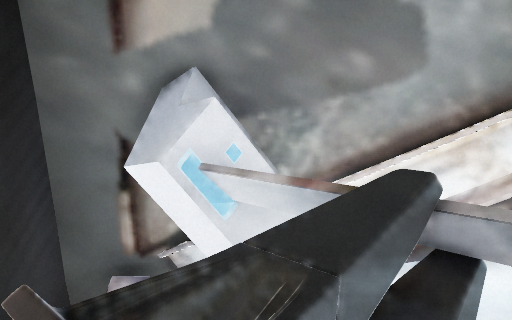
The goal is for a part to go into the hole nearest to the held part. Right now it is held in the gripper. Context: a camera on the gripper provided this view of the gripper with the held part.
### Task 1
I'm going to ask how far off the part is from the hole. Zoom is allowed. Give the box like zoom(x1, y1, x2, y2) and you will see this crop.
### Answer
zoom(160, 40, 400, 280)
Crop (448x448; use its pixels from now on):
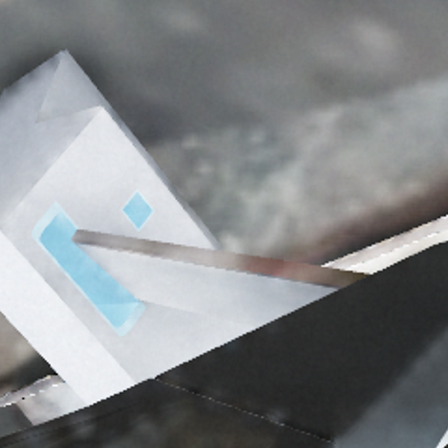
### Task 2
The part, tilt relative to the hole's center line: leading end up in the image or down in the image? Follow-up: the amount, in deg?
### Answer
up, 9 degrees
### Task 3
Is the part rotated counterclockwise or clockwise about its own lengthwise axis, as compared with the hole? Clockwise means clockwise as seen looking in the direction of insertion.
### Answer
counterclockwise
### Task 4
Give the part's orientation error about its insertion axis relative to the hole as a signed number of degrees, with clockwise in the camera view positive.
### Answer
-11°
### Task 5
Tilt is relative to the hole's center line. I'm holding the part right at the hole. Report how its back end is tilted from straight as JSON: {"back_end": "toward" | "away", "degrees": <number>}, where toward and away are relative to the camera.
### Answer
{"back_end": "toward", "degrees": 3}
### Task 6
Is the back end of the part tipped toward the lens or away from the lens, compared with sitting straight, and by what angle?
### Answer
Toward the lens, 3°
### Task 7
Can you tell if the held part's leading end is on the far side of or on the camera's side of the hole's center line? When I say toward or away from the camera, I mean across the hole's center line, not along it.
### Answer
camera's side
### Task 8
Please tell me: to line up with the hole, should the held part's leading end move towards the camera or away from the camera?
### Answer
away
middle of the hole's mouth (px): (89, 271)
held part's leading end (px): (105, 264)
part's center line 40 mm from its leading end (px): (254, 296)
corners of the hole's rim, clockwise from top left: (60, 210), (139, 302), (118, 331), (36, 238)
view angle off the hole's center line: 35 degrees
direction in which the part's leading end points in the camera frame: [-0.59, -0.08, 0.80]
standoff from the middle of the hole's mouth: 7.1 mm
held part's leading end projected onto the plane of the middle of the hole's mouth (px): (82, 267)
